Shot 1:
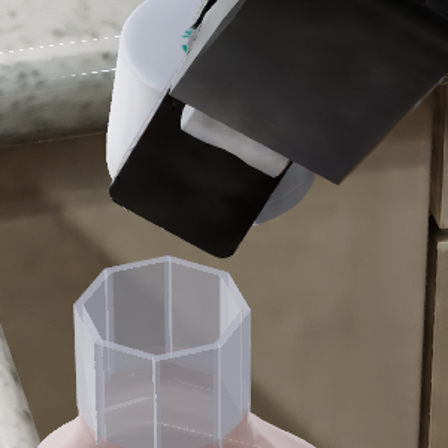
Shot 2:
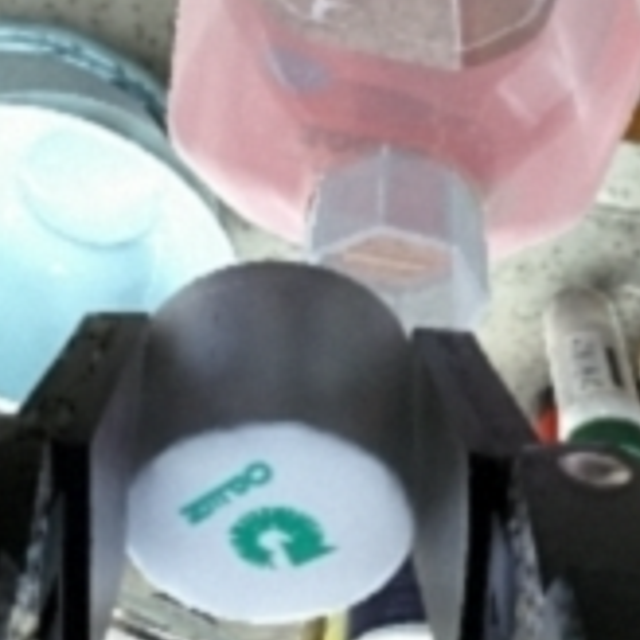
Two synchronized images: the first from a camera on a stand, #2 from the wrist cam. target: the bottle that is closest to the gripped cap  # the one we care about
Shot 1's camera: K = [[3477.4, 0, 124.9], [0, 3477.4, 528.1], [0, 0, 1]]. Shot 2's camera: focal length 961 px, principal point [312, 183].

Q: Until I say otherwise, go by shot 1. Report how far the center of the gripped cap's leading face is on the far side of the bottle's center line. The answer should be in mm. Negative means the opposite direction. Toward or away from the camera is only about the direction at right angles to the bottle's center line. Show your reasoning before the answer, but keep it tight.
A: Shot 1: leading end at [211, 159], bottle at [162, 307]
Shot 2: leading end at [275, 371], bottle at [388, 305]
Let g be the gap along the axis, d the offset away from shot 1's camera, and s the offset to the right in shot 1
s ≈ 7.9 mm
In shot 1 it looks 22.6 mm out along the axis: 0.8 g + 0.6 d - 0.01 s = 22.6
In shot 2 it looks -13.0 mm across the axis (right is positive): -0.98 d - 0.19 s = -13.0
Solving: g = 19.5 mm, d = 11.7 mm
Answer: 11.7

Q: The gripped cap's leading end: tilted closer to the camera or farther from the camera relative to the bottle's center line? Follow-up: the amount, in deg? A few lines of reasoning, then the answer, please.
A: If it were straight, the gripped cap would be seen about 56° from end-on
It's seen about 49° from end-on
Its rear end leans 56 - 49 = 7° closer to the camera, so its leading end points farther from the camera
Answer: Farther, 7°

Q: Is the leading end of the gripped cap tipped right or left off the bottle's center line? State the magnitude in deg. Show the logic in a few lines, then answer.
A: Leading end at [211, 159]
10 mm back along its center line: [215, 109]
If it were straight, that would be at [211, 105]
The difference has a component of 3.1 px right
At about 6.58 px/mm, that's 3.1 / 6.58 = 0.5 mm
Its rear end leans asin(0.5 / 10) = 3° that way, so its leading end points left
Answer: Left, 3°

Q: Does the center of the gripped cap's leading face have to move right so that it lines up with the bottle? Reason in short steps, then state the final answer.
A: Leading end at [211, 159], bottle at [162, 307]
Gap along the axis ≈ 19.4 mm
Pushed straight on, it lands at [212, 262]
Its miss has a component of 50.4 px right
Scale that way ≈ 6.4 px/mm
Offset = 50.4 / 6.4 = 7.9 mm
Answer: No

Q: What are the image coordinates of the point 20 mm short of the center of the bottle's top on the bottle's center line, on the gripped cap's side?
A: [160, 201]

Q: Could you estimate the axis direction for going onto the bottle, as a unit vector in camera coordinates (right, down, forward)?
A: [0.02, 0.76, 0.65]

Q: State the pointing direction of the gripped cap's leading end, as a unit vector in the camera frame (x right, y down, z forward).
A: [-0.03, 0.68, 0.73]

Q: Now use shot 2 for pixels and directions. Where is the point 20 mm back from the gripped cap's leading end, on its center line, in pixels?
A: [269, 504]

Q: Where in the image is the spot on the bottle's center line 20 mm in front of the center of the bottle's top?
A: [383, 414]

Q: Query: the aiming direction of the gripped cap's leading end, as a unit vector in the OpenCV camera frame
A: [0.00, -0.50, 0.87]

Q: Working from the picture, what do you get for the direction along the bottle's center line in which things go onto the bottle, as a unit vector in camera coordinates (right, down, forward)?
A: [0.10, -0.56, 0.82]

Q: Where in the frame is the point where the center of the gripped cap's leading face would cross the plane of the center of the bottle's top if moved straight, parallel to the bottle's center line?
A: [293, 268]
